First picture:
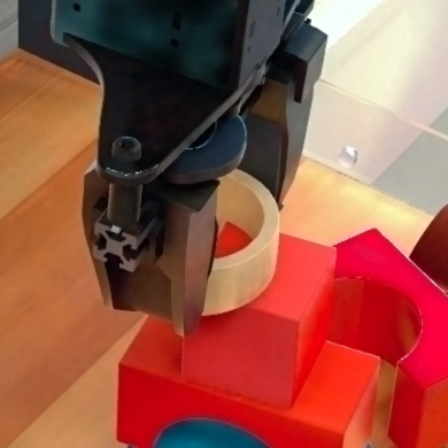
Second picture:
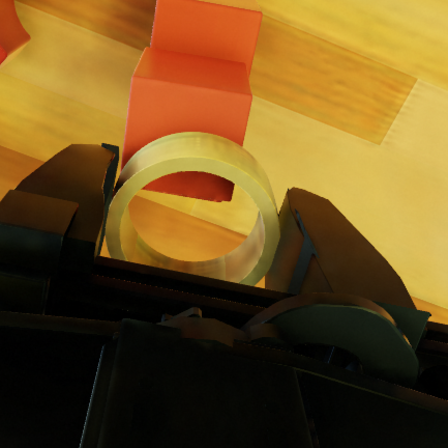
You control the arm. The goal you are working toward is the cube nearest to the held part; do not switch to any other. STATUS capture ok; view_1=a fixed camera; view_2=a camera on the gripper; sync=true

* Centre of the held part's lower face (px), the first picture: (192, 259)
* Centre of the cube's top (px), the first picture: (262, 266)
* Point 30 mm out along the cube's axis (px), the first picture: (271, 173)
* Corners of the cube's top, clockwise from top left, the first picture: (227, 214), (338, 246), (298, 321), (184, 287)
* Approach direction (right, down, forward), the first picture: [-0.10, 0.76, 0.64]
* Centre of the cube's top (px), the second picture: (183, 142)
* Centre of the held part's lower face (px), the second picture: (193, 205)
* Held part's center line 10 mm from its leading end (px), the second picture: (192, 226)
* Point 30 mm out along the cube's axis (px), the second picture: (178, 199)
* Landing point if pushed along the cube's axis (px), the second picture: (193, 204)
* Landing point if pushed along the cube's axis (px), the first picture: (192, 261)
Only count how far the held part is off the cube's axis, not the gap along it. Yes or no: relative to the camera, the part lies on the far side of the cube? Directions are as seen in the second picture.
Yes
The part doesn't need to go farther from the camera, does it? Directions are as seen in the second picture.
No, it doesn't.
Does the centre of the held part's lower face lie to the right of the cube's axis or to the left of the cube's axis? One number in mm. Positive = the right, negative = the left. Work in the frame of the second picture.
3.5
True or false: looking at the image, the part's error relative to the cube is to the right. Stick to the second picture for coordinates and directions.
True
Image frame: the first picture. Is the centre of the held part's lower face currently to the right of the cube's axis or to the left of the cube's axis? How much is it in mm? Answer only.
17.2 mm left
